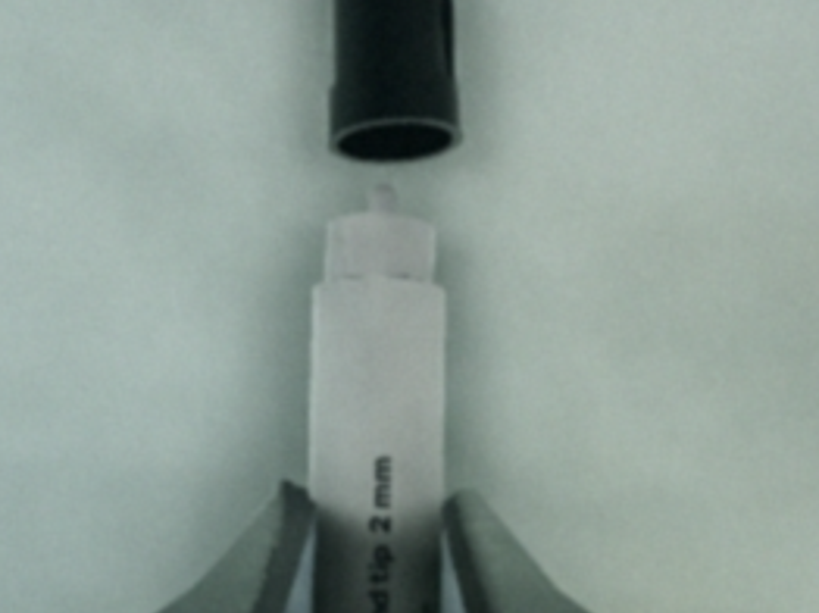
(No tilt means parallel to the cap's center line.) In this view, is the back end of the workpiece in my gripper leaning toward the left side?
Yes
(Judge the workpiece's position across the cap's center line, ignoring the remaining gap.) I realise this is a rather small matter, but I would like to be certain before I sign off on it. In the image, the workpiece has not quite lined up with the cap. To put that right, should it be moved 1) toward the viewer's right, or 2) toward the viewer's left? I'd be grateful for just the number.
1
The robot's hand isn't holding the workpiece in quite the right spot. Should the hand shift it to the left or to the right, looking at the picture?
It should shift it to the right.
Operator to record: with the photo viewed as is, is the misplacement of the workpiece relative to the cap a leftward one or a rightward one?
Leftward
